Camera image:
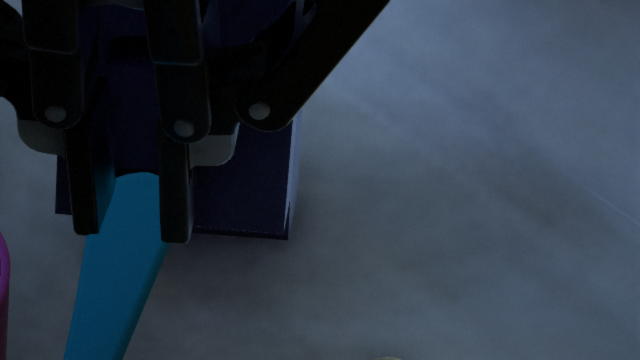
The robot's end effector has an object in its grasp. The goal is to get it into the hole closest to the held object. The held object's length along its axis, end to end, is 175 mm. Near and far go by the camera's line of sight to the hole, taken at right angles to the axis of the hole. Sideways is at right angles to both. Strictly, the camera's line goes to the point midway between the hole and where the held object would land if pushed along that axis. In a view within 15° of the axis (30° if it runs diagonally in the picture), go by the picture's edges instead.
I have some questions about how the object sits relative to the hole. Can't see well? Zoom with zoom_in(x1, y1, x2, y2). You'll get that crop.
zoom_in(30, 60, 330, 360)
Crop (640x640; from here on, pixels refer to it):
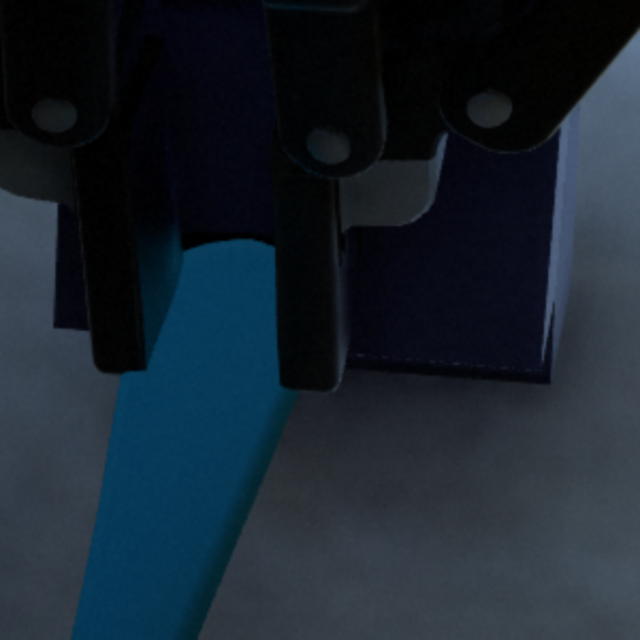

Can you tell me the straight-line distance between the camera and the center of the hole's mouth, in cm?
38.1 cm

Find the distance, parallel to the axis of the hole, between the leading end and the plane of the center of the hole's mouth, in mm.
2.5 mm

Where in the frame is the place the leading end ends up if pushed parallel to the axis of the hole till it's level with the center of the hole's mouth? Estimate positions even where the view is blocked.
[252, 247]

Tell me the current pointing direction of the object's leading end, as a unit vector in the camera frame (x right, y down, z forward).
[0.08, -0.61, 0.79]

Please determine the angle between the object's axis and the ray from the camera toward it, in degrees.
39

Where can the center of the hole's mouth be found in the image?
[244, 266]

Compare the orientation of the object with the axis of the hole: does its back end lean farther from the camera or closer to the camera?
Farther

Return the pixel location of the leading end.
[249, 251]

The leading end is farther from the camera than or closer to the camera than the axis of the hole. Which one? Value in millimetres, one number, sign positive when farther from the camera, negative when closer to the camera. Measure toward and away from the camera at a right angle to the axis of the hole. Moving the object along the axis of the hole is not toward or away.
-2.8

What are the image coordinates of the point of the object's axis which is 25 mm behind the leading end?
[212, 374]
